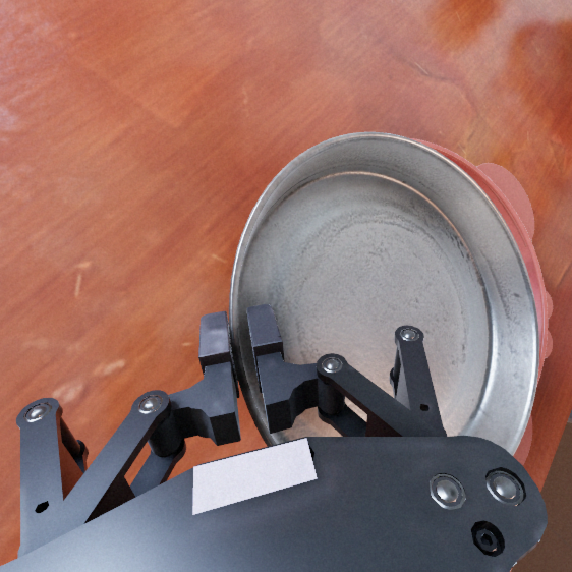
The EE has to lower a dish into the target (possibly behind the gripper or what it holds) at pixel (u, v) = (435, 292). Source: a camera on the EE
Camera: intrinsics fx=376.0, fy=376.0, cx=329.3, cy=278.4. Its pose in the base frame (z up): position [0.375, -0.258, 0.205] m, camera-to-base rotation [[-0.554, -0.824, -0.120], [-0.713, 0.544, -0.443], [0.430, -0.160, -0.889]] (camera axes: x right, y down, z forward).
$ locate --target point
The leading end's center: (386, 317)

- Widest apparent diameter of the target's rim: 323 px
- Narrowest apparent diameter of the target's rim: 251 px
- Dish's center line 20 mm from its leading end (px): (419, 312)
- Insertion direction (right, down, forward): [-0.43, 0.16, 0.89]
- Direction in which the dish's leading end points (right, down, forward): [-0.48, 0.18, 0.86]
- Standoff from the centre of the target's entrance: 6.6 mm
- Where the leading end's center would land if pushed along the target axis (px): (377, 318)
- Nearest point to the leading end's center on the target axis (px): (445, 290)
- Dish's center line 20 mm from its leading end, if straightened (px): (417, 313)
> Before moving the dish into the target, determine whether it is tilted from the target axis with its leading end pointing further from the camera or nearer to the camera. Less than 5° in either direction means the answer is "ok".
ok
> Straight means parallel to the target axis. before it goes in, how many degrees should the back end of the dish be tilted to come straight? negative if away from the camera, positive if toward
+3.7°
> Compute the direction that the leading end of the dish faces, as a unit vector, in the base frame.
[0.02, 0.06, -1.00]
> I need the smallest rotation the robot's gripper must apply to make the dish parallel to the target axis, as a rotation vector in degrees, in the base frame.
[-4, 1, 0]
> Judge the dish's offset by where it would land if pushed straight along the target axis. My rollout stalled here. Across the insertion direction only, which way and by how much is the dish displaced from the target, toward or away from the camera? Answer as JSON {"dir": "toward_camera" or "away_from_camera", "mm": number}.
{"dir": "toward_camera", "mm": 34.4}
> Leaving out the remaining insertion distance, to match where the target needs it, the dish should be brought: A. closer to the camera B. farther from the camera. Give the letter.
B
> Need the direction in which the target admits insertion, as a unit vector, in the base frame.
[0.00, 0.00, -1.00]
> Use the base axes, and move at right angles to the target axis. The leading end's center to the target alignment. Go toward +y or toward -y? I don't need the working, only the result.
-y
